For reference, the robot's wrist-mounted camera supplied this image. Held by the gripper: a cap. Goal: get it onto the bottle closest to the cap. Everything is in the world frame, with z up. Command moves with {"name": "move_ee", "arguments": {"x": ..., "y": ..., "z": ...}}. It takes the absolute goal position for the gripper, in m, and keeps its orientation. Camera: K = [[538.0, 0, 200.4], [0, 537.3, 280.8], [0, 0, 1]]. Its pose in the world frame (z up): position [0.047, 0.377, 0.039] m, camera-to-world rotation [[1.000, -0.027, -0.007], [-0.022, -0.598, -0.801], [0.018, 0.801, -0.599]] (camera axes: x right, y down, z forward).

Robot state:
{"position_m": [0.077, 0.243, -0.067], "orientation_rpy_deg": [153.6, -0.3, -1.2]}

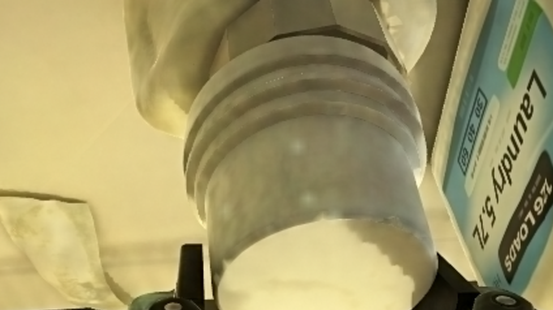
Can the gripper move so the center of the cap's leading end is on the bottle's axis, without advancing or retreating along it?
{"name": "move_ee", "arguments": {"x": 0.081, "y": 0.247, "z": -0.067}}
